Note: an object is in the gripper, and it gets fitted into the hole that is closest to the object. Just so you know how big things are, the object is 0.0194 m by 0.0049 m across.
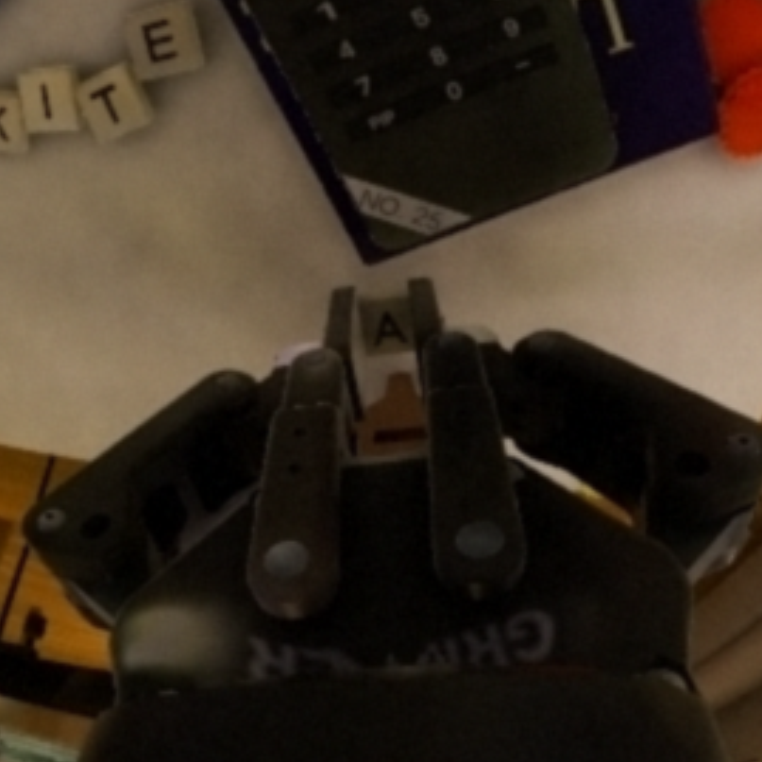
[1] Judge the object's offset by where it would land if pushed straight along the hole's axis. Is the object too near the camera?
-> No

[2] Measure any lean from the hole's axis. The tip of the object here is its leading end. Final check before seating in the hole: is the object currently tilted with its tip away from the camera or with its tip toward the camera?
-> It is tilted with its tip 7° toward the camera.
